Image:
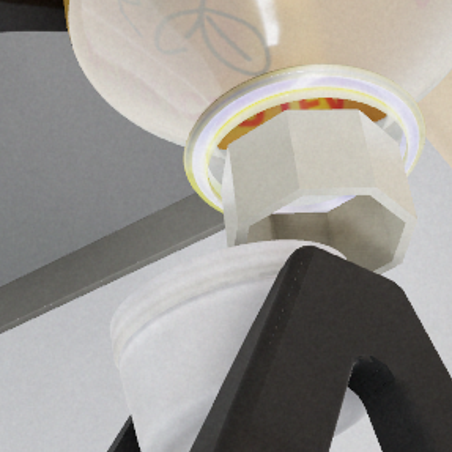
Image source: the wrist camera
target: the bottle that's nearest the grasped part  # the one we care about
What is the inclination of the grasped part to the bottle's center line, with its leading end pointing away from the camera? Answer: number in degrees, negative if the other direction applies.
-9.1
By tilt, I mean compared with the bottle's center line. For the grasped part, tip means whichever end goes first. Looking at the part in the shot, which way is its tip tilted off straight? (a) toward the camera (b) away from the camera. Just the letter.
a
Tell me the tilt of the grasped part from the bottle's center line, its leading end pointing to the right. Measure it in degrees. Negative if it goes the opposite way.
-7.4
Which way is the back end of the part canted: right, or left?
It's canted right.
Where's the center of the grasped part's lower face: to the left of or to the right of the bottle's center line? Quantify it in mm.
12.1 mm left
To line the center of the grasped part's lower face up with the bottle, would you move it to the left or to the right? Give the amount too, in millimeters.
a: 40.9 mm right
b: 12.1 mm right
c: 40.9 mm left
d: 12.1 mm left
b
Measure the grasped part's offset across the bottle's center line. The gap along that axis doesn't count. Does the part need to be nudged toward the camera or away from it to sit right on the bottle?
Toward it
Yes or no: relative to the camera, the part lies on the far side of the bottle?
Yes
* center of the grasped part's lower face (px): (232, 303)
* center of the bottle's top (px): (323, 244)
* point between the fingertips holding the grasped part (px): (272, 329)
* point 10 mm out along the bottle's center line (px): (336, 313)
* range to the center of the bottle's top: 15.0 cm
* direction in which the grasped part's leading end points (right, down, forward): [-0.27, -0.79, 0.54]
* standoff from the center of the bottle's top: 5.8 mm
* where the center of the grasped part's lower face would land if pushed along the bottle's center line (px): (227, 264)
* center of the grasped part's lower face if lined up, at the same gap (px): (330, 283)
